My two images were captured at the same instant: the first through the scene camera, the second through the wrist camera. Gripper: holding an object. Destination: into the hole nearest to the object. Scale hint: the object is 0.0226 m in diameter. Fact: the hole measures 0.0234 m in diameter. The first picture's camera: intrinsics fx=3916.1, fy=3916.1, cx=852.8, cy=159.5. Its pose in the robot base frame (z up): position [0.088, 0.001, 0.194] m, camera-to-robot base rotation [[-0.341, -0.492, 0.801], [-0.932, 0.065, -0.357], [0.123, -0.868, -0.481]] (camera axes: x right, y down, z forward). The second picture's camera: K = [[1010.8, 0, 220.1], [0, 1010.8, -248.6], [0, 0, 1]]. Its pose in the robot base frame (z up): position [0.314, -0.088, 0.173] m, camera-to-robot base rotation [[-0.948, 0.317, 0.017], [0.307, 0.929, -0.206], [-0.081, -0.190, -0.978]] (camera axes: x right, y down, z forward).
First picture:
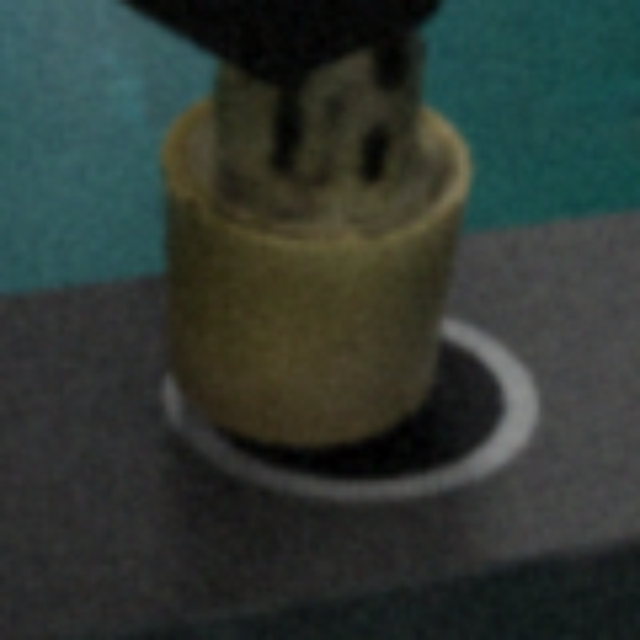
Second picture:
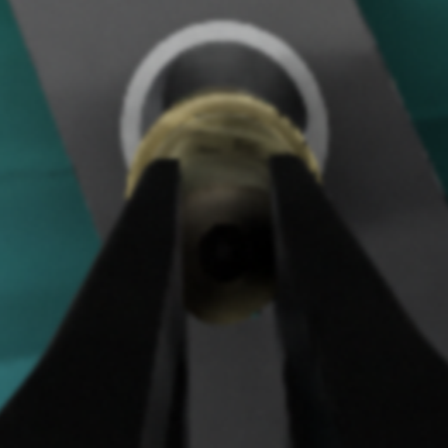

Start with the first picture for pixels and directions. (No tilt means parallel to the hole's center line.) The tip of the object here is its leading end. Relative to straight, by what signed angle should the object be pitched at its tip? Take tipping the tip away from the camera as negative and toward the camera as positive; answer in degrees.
+5°
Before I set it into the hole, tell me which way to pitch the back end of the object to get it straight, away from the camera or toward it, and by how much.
Away from the camera by 5°
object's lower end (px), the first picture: (301, 367)
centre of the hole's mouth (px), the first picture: (352, 395)
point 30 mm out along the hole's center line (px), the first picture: (378, 49)
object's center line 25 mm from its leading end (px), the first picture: (322, 94)
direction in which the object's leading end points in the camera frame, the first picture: [-0.14, 0.82, 0.55]
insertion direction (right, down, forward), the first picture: [-0.12, 0.87, 0.48]
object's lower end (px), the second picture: (223, 164)
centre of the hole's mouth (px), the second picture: (223, 129)
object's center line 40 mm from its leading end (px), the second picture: (227, 248)
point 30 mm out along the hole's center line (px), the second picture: (201, 179)
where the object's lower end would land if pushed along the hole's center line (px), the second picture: (224, 160)
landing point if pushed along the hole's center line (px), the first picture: (300, 392)
